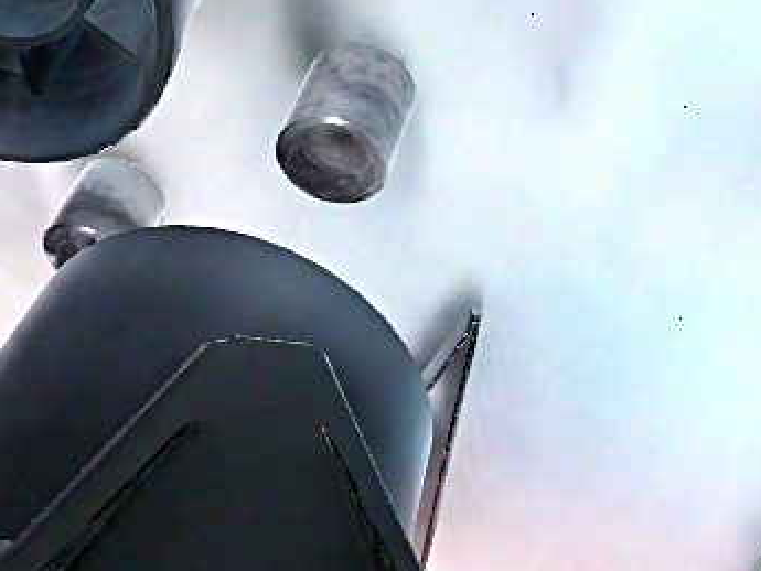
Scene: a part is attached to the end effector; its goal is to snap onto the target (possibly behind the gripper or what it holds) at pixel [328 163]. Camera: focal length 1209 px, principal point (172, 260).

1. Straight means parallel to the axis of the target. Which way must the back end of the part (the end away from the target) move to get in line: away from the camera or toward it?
Away from the camera

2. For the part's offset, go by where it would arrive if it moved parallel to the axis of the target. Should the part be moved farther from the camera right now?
Yes

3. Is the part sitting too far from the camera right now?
No
